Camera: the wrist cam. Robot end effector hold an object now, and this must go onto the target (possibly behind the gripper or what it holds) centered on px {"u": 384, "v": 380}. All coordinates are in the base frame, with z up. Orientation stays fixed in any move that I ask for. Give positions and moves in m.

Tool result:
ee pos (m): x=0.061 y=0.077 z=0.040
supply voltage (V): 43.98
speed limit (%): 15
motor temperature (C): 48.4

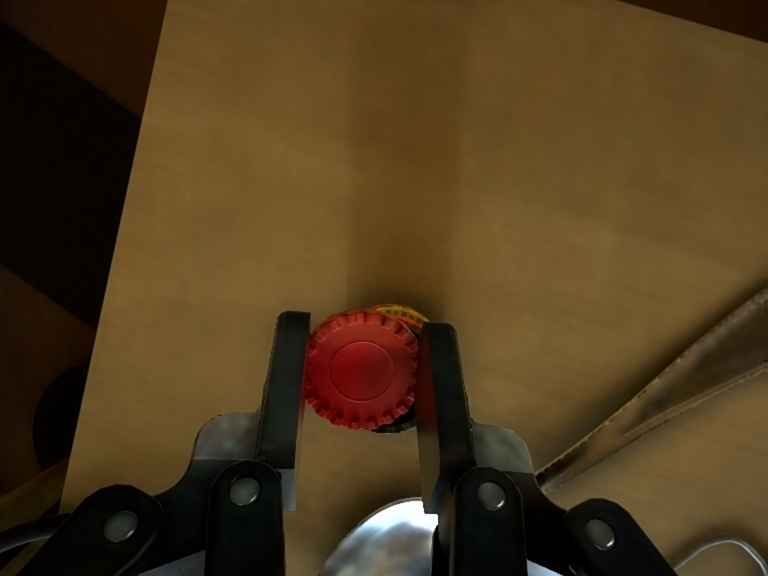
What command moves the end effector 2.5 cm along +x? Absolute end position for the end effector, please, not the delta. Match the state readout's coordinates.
x=0.086 y=0.077 z=0.040
